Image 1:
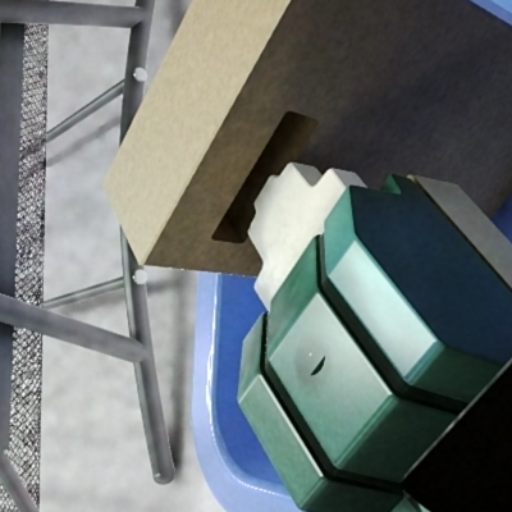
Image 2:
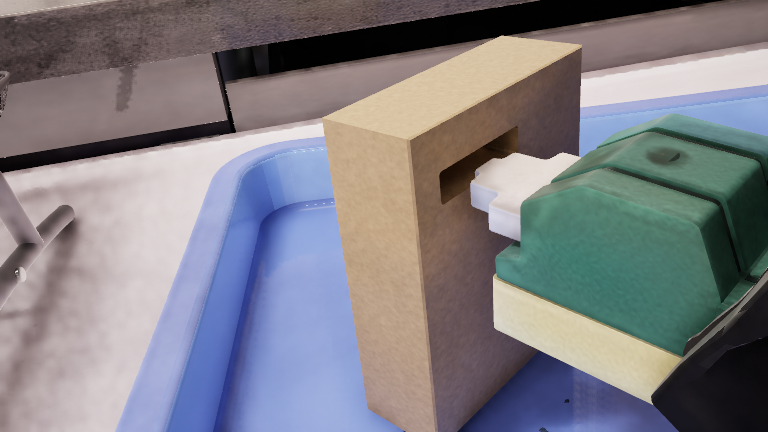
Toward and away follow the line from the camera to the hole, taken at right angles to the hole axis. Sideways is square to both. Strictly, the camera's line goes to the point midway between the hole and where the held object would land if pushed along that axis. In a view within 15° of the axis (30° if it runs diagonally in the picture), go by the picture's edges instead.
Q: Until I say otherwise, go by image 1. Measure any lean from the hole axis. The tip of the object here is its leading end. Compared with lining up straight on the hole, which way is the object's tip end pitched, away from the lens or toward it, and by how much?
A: Toward the lens, 2°
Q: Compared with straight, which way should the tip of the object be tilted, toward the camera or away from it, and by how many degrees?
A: Away from the camera, 2°
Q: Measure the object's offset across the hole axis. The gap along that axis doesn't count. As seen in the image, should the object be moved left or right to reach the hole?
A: Left
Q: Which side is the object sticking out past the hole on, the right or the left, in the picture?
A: right
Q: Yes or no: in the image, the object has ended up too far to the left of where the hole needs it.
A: No
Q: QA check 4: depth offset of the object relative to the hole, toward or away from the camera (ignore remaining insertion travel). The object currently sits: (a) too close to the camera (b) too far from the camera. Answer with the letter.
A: b
